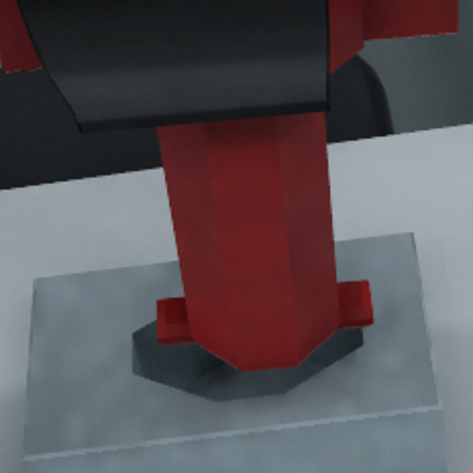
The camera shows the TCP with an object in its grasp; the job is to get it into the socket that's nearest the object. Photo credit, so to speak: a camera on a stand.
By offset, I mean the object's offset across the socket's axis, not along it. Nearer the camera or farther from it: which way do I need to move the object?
Farther from it.
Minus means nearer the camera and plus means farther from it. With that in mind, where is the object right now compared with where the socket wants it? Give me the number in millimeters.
-2.1 mm
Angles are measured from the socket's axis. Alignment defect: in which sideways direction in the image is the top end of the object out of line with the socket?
Right
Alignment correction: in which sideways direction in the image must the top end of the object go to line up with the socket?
Left
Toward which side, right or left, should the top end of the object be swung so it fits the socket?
left
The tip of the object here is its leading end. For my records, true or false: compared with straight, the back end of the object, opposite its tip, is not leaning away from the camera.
True
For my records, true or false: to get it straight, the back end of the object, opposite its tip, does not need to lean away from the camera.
False
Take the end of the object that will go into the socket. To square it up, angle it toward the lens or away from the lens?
Toward the lens
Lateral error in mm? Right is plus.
3.0 mm
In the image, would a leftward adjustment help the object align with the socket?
Yes
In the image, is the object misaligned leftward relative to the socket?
No
